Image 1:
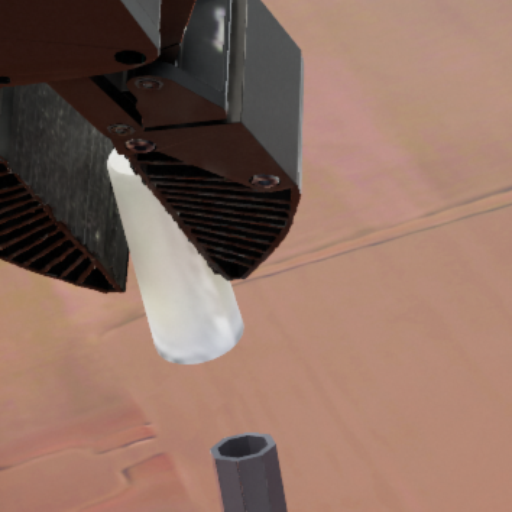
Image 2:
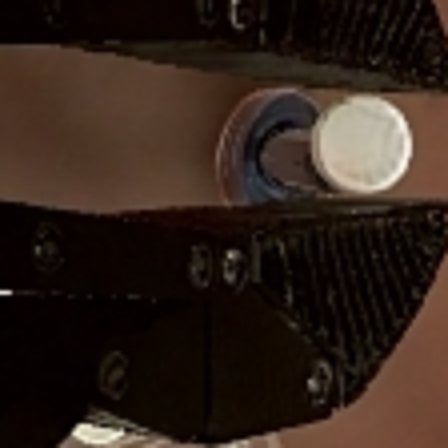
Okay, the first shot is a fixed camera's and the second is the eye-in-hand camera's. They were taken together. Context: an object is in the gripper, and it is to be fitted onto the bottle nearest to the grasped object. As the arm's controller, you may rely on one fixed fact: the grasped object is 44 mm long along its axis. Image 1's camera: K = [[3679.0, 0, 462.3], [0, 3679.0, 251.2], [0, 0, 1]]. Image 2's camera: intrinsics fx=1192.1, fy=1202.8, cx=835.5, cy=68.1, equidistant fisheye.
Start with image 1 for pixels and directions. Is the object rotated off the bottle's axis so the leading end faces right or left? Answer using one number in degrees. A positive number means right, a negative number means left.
5.1

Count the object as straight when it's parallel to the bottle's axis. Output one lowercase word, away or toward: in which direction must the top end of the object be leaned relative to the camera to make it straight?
away

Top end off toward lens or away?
toward
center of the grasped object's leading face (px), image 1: [199, 335]
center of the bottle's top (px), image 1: [242, 446]
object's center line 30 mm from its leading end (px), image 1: [162, 210]
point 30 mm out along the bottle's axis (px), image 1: [217, 305]
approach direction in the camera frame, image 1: [0.14, 0.92, 0.37]
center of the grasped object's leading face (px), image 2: [356, 145]
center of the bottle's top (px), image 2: [333, 162]
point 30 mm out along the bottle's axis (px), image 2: [375, 167]
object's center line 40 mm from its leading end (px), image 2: [362, 145]
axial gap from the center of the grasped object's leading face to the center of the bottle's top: 24.9 mm
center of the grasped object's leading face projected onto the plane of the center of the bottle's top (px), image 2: [322, 143]
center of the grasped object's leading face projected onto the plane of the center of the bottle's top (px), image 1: [220, 452]
